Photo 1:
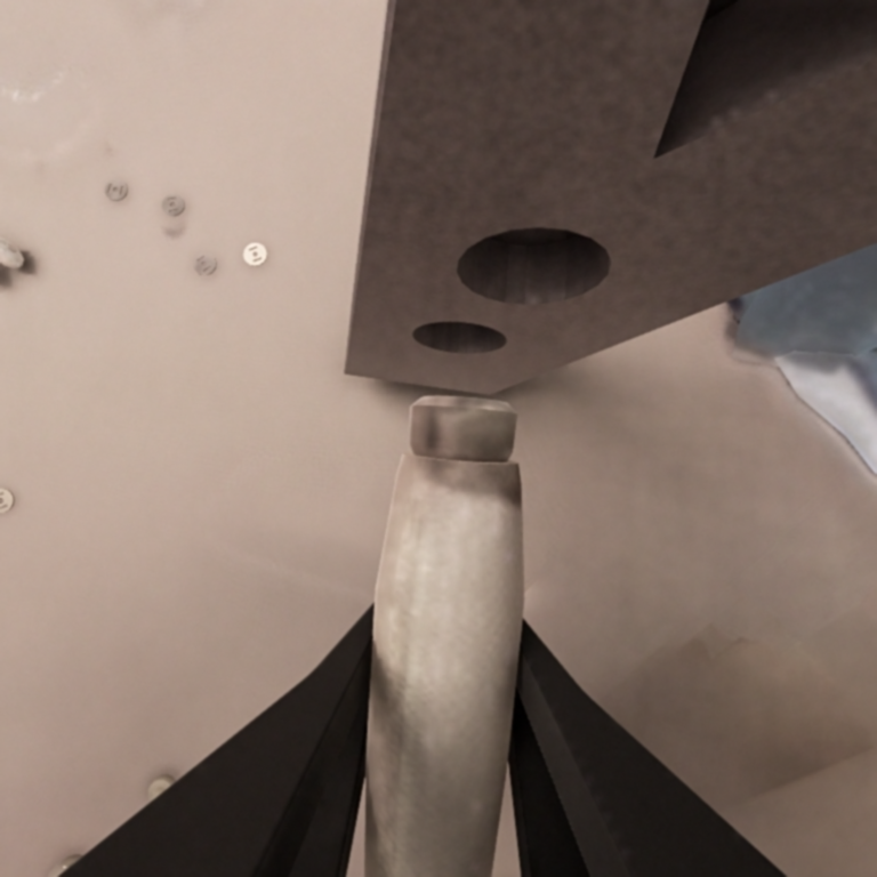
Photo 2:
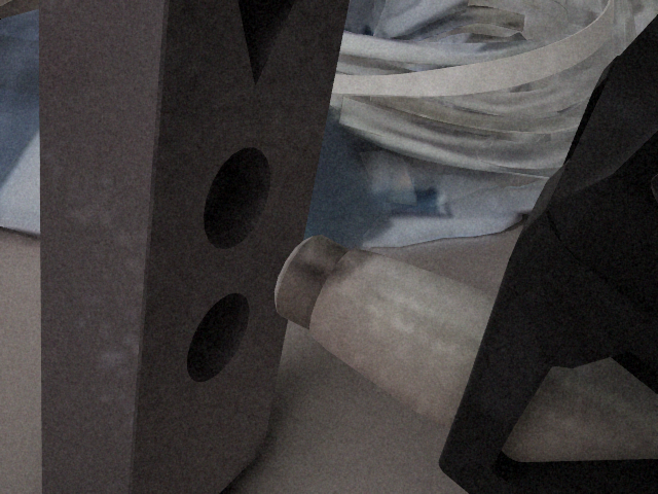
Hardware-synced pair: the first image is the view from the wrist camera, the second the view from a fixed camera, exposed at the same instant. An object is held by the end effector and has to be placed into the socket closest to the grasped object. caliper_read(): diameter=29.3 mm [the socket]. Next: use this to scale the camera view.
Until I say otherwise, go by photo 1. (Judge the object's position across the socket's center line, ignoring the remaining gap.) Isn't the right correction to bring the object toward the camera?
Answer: Yes
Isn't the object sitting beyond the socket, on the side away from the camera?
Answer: Yes
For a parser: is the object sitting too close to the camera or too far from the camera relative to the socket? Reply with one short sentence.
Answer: It is too far from the camera.
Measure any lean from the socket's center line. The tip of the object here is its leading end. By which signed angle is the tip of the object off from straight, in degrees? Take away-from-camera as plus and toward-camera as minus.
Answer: -5°
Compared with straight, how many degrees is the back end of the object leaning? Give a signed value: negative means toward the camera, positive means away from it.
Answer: +5°
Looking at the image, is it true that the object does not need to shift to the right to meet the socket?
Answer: No
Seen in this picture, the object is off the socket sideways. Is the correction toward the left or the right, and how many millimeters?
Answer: Toward the right, 11 mm
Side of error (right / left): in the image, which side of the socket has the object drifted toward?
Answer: Left
